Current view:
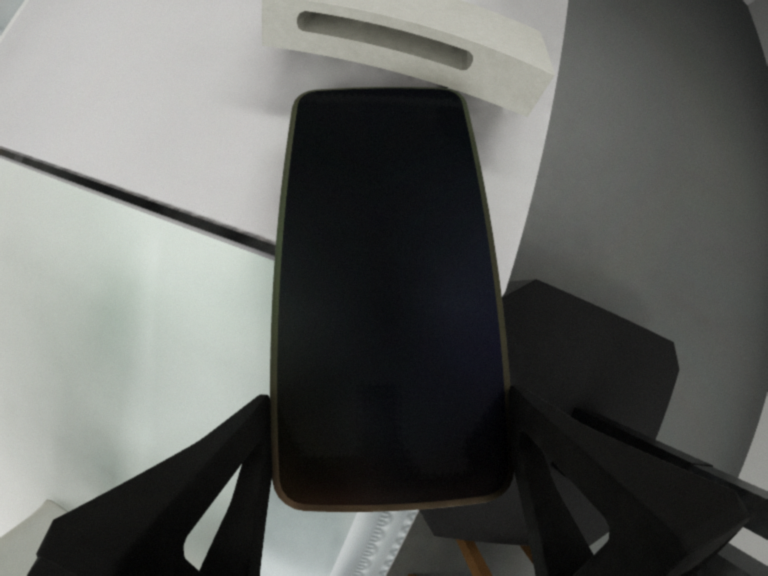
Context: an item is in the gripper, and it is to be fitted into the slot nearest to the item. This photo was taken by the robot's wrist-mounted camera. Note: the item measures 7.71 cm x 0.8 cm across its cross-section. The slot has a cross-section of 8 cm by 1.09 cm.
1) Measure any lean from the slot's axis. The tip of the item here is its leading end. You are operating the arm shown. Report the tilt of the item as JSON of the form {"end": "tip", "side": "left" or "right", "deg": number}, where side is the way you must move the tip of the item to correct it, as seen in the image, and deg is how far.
{"end": "tip", "side": "right", "deg": 14}
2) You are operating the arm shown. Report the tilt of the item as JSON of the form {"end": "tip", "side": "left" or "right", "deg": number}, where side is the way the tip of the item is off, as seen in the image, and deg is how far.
{"end": "tip", "side": "left", "deg": 14}
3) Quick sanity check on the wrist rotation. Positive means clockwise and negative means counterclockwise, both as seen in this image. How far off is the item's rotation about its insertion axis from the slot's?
-10°
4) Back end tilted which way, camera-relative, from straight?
Away from the camera.
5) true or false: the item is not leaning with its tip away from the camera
true
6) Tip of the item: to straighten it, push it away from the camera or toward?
Away
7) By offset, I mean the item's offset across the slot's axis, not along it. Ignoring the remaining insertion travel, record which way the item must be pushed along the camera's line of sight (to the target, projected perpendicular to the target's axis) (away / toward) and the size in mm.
Toward, 21.3 mm
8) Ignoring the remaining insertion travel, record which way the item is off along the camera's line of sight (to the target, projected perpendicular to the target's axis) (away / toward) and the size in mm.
Away, 21.3 mm
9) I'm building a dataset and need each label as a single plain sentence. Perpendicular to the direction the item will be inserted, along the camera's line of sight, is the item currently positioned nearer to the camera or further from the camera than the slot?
It is positioned further from the camera.
